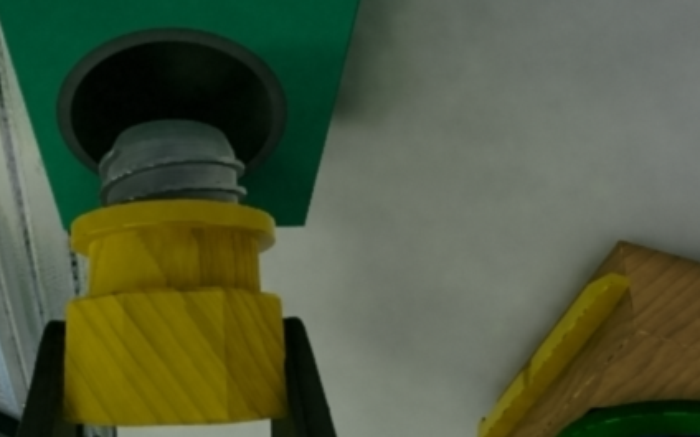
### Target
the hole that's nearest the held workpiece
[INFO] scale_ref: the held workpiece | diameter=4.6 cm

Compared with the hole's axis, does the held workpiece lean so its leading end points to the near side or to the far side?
Near side

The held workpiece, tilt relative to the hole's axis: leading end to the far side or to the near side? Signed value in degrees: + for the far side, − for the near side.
-22

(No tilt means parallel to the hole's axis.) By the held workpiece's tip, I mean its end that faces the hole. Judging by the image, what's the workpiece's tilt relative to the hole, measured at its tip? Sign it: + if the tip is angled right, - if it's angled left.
-2°

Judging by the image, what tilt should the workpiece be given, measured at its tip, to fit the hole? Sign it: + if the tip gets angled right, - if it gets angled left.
2°

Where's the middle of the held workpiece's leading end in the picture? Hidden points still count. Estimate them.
(171,141)

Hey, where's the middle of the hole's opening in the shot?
(171,124)

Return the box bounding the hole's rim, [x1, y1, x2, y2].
[70, 40, 273, 187]

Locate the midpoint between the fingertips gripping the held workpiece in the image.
(175,344)

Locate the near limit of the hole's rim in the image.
(172,40)

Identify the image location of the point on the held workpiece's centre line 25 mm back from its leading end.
(173,243)

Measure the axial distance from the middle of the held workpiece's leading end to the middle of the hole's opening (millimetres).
6

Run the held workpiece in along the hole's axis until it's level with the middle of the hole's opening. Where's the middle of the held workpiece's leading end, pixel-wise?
(171,124)
